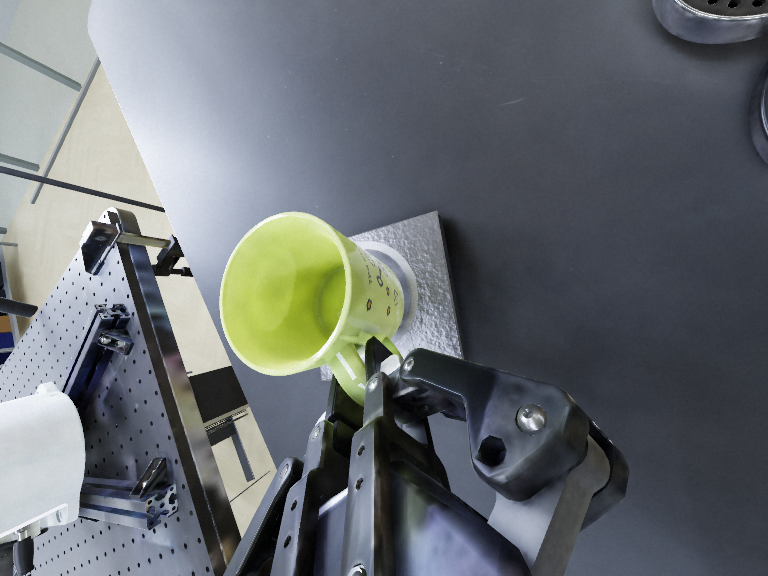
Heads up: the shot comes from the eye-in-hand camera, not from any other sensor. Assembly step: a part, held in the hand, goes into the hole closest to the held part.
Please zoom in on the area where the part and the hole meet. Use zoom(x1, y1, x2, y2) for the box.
zoom(260, 200, 470, 410)
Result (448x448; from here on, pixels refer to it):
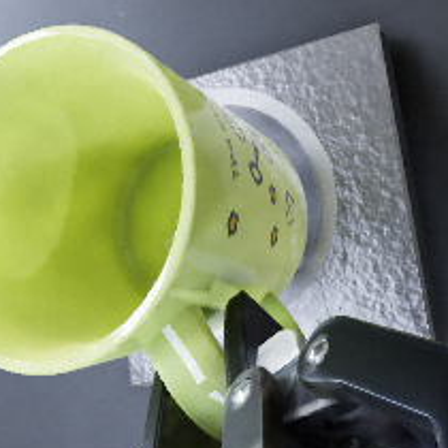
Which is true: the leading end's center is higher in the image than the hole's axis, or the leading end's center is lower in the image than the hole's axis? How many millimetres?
7.2 mm lower
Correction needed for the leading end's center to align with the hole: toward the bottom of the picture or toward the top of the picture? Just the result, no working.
Up
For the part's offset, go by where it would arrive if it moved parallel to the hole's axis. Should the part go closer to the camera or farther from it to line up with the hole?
Closer
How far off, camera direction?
2.1 mm too far from the camera.
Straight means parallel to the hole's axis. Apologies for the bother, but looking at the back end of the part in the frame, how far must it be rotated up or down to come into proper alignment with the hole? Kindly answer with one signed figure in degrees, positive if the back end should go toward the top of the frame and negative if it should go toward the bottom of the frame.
-6.3°
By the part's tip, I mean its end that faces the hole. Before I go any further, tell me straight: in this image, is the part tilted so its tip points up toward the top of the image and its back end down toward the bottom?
No
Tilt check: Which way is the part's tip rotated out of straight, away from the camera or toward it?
The tip is rotated 2.5° away from the camera.
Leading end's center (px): (210, 223)
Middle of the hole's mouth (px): (222, 205)
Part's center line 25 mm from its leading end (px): (179, 217)
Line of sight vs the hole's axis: 27.2°
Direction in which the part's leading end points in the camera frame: [0.35, 0.14, 0.93]
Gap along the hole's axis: 7.6 mm
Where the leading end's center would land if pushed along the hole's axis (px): (218, 222)
